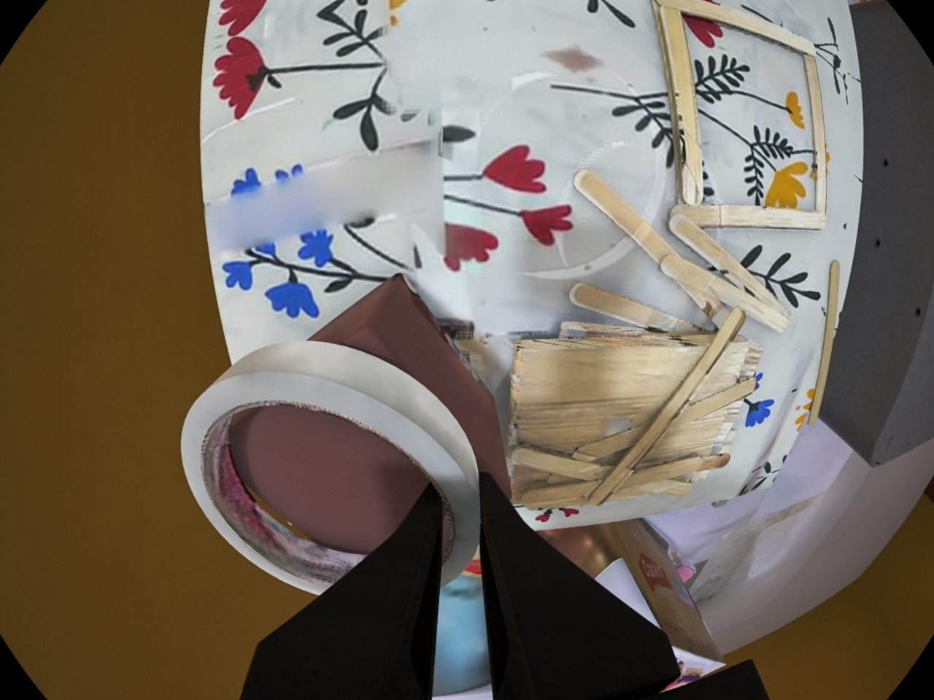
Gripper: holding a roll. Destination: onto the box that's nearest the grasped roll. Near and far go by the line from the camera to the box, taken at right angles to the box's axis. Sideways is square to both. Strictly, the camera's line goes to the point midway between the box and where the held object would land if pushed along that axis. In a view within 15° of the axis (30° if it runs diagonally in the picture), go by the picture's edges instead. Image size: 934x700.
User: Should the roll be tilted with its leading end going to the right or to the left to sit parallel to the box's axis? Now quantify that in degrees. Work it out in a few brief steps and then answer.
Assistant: Leading end at [334, 481]
10 mm back along its center line: [326, 503]
If it were straight, that would be at [326, 503]
The difference has a component of 0.6 px to the left
At about 3.22 px/mm, that's 0.6 / 3.22 = 0.2 mm
Its back end leans asin(0.2 / 10) = 1° that way, so its leading end points to the right
Answer: left, 1 deg
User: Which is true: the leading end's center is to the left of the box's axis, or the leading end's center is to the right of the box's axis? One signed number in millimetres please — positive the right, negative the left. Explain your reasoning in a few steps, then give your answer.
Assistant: Leading end at [334, 481], box at [350, 483]
Gap along the axis ≈ 2.5 mm
Pushed straight on, it lands at [335, 476]
Its miss has a component of 15.4 px to the left
Scale that way ≈ 2.98 px/mm
Offset = 15.4 / 2.98 = 5.2 mm
Answer: -5.2
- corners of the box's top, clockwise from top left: [206, 450], [365, 328], [514, 502], [346, 568]
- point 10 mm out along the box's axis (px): [343, 504]
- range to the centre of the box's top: 13.1 cm
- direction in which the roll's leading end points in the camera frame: [-0.02, -0.40, 0.91]
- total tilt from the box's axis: 1 deg
